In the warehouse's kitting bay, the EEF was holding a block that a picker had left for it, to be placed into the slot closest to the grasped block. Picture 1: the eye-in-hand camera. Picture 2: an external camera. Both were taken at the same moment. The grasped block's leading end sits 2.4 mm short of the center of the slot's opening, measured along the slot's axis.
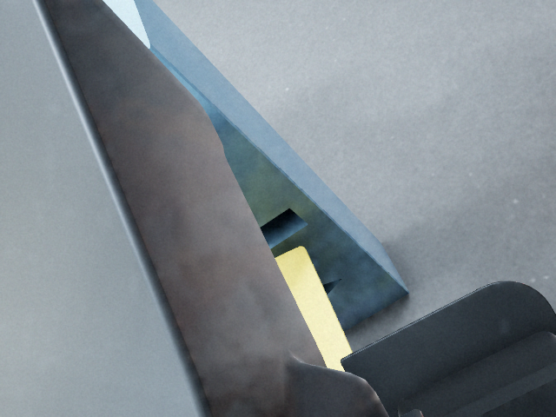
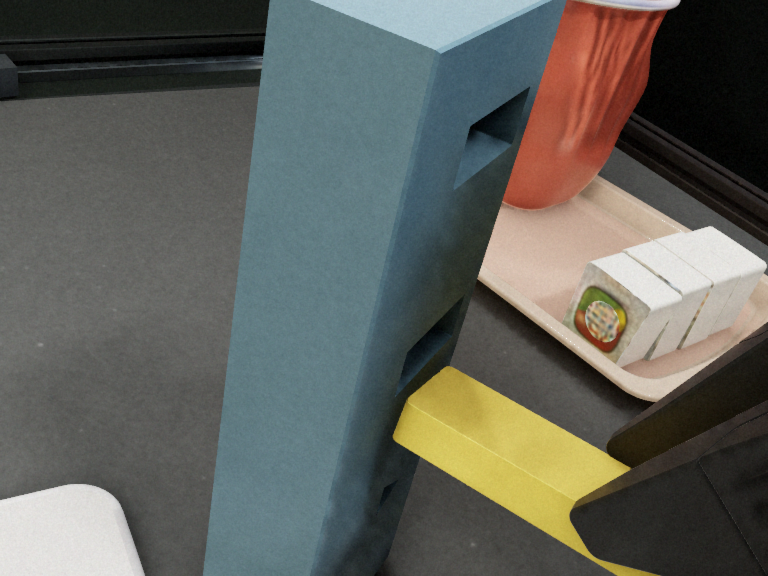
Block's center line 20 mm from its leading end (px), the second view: (497, 444)
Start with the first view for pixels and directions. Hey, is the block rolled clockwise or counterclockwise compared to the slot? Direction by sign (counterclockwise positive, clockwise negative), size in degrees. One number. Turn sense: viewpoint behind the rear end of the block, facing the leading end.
-14
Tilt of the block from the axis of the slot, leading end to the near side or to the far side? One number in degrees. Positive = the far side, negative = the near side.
-1
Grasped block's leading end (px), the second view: (419, 398)
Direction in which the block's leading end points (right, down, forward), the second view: [-0.83, -0.45, 0.32]
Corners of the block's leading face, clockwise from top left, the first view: (232, 277), (303, 244), (309, 257), (241, 289)
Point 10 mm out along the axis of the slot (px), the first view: (272, 267)
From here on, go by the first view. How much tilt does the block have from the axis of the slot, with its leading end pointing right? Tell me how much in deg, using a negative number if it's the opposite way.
1
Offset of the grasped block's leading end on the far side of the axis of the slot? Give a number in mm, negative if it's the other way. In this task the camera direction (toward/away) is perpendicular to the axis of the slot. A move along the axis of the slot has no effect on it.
13.0
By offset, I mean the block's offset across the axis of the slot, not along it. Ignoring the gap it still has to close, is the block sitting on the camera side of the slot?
No
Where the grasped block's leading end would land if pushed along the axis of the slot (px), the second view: (410, 393)
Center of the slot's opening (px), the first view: (261, 241)
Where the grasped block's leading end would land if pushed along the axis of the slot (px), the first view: (269, 261)
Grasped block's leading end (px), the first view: (271, 267)
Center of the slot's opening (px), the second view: (431, 343)
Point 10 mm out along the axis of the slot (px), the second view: (470, 364)
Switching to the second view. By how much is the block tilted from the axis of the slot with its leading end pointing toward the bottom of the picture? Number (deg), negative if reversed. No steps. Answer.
-1
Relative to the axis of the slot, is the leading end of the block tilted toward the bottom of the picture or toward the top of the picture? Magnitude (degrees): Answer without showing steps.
1 degree up
